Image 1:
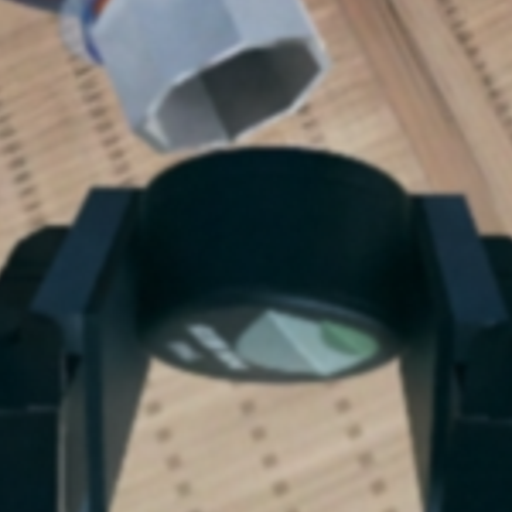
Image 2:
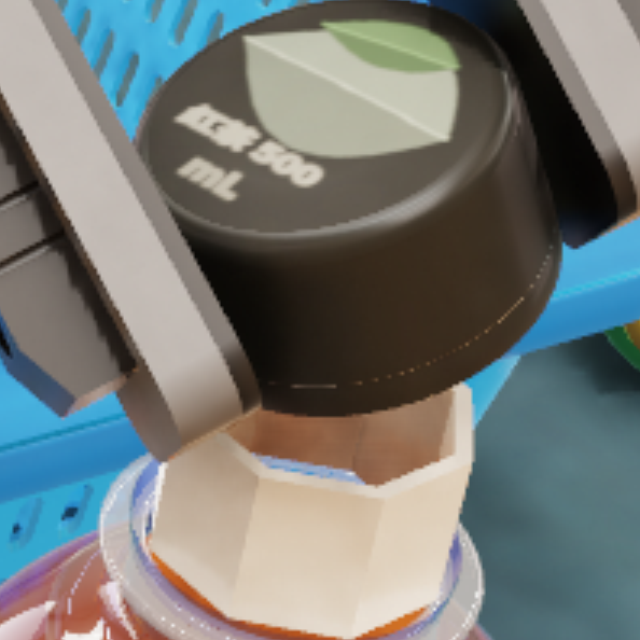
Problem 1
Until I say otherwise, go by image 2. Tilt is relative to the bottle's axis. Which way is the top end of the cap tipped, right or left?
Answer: It's tipped left.
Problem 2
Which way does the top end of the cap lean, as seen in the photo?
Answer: Left
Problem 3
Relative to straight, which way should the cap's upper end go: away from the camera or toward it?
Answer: Its upper end should go away from the camera.
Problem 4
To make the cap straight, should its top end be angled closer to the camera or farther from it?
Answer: It should be angled farther from the camera.
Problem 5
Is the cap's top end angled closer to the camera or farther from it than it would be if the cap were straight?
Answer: It's angled closer to the camera.
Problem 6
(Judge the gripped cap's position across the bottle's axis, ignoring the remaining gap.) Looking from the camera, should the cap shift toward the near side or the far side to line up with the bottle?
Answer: Far side
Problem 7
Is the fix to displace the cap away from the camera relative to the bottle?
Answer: Yes
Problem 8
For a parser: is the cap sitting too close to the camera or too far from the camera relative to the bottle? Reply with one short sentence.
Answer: It is too close to the camera.
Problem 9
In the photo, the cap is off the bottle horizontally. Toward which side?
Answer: The right side
